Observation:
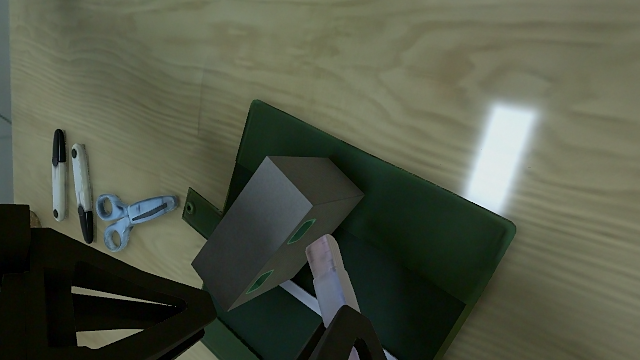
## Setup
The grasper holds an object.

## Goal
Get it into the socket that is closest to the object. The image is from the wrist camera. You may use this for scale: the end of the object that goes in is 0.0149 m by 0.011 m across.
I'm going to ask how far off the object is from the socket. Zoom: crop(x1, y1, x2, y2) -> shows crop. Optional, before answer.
crop(260, 160, 430, 330)
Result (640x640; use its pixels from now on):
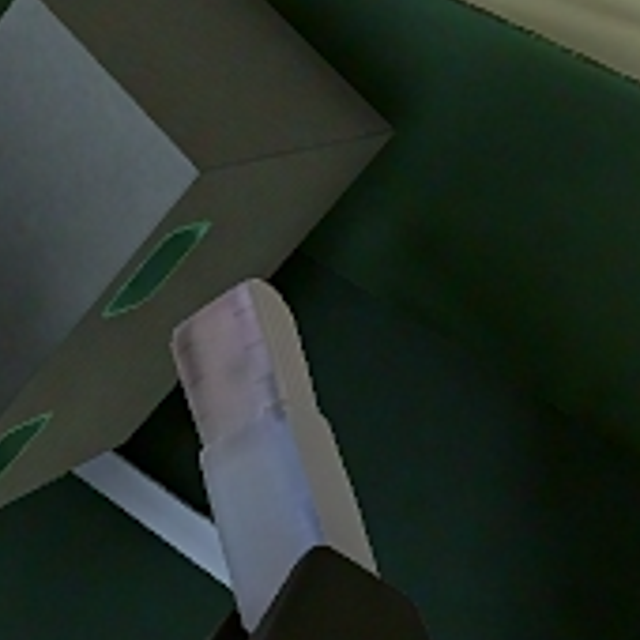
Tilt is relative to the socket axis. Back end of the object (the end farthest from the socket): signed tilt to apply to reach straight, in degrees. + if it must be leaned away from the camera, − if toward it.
23°
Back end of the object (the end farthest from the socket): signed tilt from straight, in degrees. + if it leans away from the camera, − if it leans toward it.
-23°
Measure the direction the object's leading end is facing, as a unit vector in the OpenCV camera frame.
[-0.24, -0.71, 0.66]
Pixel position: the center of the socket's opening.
(157, 268)
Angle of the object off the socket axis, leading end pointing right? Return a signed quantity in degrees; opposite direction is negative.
+22
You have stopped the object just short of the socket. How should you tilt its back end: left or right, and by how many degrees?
Right, 22°
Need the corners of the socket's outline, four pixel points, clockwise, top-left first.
(167, 235), (211, 222), (147, 299), (101, 316)
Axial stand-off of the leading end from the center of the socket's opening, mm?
10 mm
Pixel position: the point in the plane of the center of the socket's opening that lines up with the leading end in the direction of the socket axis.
(176, 252)
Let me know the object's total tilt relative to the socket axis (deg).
31
